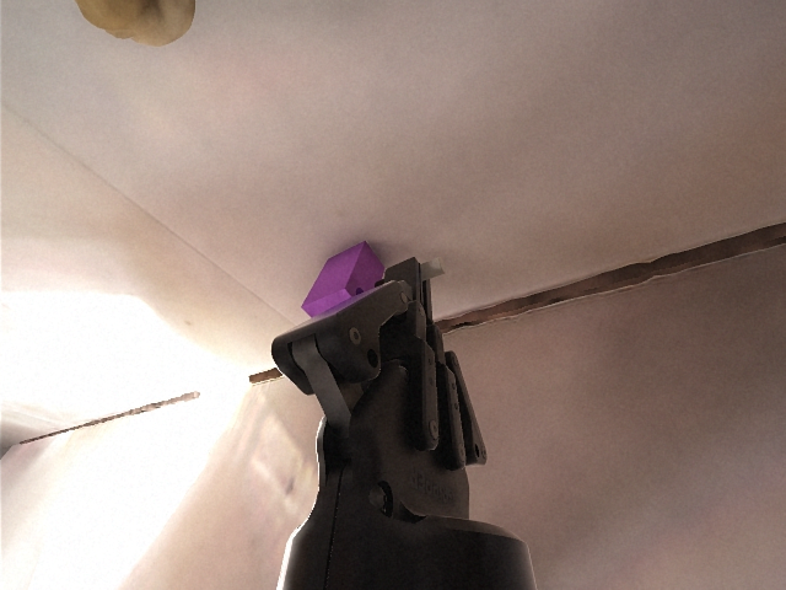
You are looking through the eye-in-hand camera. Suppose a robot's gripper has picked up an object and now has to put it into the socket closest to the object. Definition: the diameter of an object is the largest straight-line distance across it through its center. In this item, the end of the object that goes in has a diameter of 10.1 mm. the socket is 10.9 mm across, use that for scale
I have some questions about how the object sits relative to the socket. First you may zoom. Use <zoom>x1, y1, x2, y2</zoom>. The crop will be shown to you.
<zoom>290, 250, 420, 380</zoom>
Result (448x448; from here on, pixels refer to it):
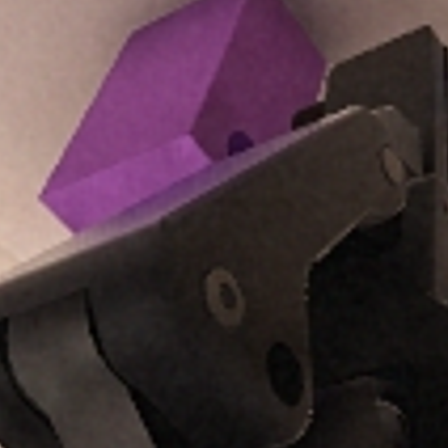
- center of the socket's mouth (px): (245, 157)
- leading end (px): (305, 136)
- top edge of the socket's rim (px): (234, 131)
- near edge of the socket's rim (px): (230, 162)
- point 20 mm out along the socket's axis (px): (329, 123)
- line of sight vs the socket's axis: 58 degrees
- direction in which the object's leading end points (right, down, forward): [-0.84, 0.32, 0.44]
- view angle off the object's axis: 62 degrees

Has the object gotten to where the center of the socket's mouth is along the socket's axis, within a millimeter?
no
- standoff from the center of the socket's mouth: 16.0 mm
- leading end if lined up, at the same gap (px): (312, 130)

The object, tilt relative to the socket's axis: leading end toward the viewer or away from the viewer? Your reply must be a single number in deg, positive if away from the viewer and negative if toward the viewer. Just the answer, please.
0

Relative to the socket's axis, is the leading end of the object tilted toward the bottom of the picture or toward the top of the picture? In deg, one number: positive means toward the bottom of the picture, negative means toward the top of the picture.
0

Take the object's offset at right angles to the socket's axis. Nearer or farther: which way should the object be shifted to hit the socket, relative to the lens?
Farther
